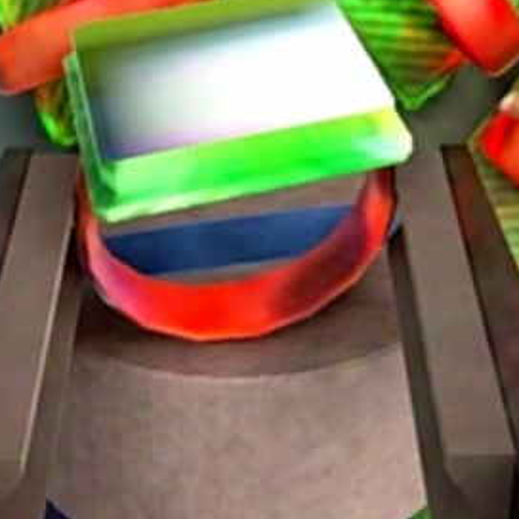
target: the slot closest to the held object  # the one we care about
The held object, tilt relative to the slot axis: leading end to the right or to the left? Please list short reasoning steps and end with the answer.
Leading end at (248, 316)
30 mm back along its center line: (232, 163)
If it were straight, that would be at (246, 146)
The difference has a component of 13.5 px to the left
At about 6.57 px/mm, that's 13.5 / 6.57 = 2.1 mm
Its tail end leans asin(2.1 / 30) = 4° that way, so its leading end points to the right
=> right
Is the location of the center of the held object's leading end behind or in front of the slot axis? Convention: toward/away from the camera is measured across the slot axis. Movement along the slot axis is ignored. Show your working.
Leading end at (248, 316), slot at (240, 240)
Gap along the axis ≈ 1.1 mm
Pushed straight in, it lands at (248, 322)
Its miss has a component of 82.1 px toward the viewer
Scale that way ≈ 3.18 px/mm
Offset = 82.1 / 3.18 = 25.8 mm
=> in front
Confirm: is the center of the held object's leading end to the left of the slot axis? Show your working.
Leading end at (248, 316), slot at (240, 240)
Gap along the axis ≈ 1.1 mm
Pushed straight in, it lands at (248, 322)
Its miss has a component of 6.9 px to the right
Scale that way ≈ 5.89 px/mm
Offset = 6.9 / 5.89 = 1.2 mm
=> no
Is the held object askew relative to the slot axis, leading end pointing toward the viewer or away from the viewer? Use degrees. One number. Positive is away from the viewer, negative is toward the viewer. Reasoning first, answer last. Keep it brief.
If it were straight, the held object would be seen about 57° from end-on
It's seen about 48° from end-on
Its tail end leans 57 - 48 = 9° toward the viewer, so its leading end points away from the viewer
=> 9
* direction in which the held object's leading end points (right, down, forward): [0.07, 0.90, 0.44]
